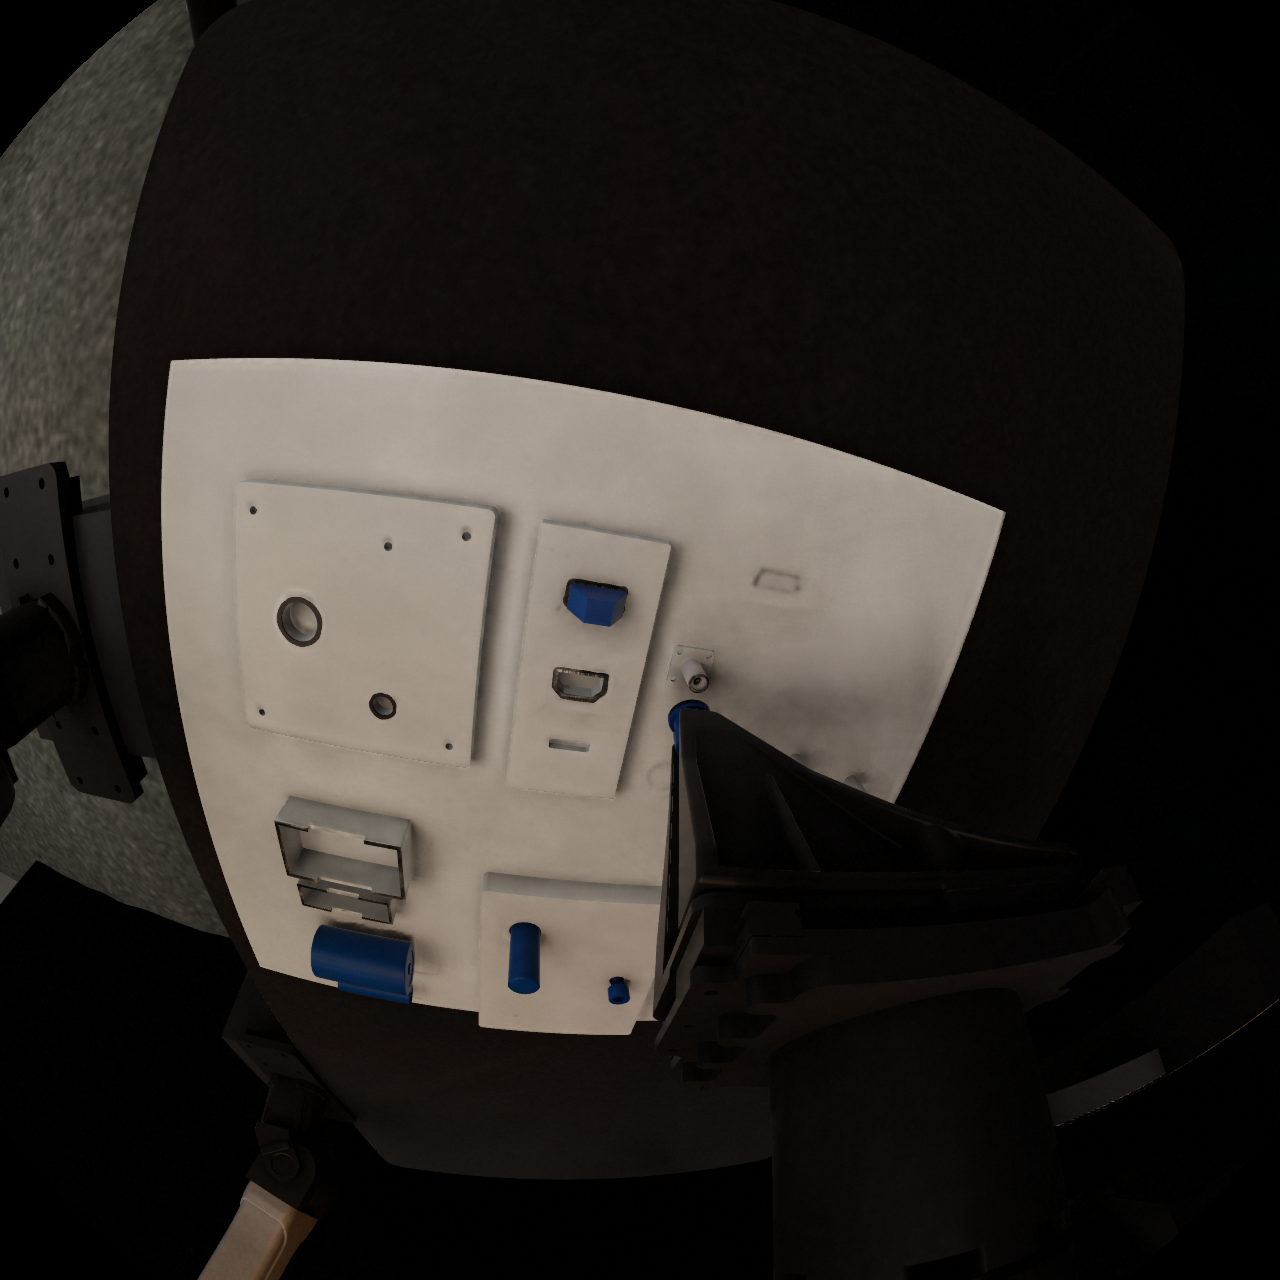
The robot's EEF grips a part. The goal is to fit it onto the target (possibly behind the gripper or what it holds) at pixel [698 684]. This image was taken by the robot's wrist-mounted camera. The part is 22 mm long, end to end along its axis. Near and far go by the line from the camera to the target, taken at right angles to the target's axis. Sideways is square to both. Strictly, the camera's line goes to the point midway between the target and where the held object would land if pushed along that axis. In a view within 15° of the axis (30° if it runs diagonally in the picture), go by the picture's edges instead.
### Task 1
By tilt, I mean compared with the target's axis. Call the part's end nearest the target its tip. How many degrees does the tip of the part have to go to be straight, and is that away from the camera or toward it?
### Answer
9°, away from the camera

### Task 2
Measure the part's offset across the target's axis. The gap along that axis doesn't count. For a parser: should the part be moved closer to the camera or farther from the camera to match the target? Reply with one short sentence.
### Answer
It should be moved farther from the camera.

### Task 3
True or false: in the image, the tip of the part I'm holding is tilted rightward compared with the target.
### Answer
True

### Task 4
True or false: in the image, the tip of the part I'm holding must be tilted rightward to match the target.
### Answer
False

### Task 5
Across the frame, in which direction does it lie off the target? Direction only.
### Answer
left
